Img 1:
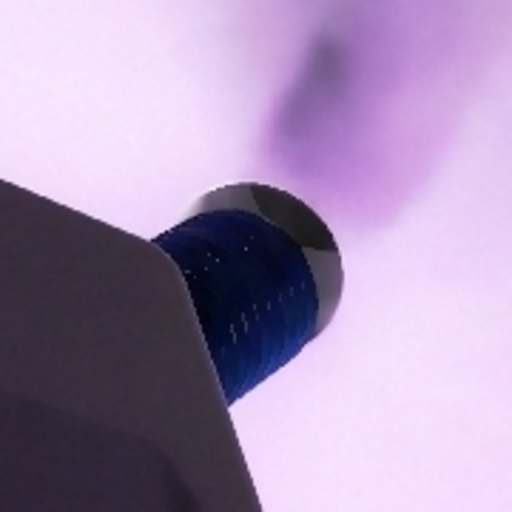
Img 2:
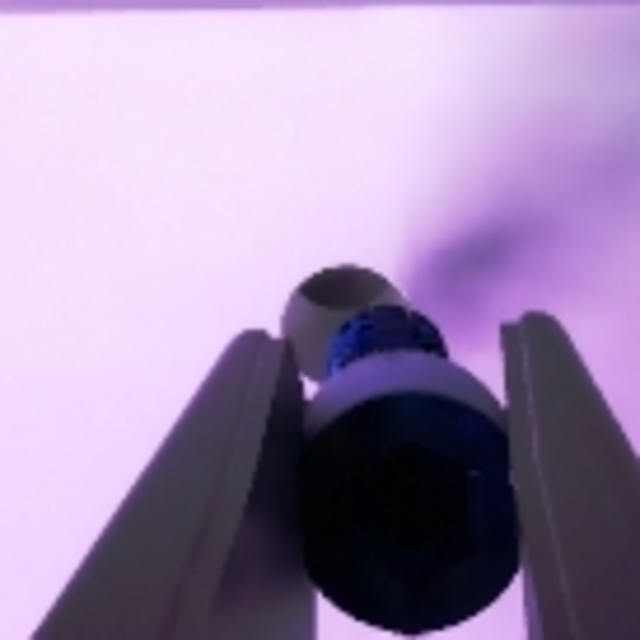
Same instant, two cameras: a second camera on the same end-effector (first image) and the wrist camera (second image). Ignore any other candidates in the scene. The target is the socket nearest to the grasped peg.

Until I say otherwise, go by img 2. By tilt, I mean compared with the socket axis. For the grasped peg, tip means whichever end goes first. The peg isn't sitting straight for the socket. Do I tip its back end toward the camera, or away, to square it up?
Away
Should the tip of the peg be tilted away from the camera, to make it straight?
No
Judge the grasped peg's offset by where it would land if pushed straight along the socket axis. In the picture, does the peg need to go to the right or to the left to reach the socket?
It needs to go to the left.
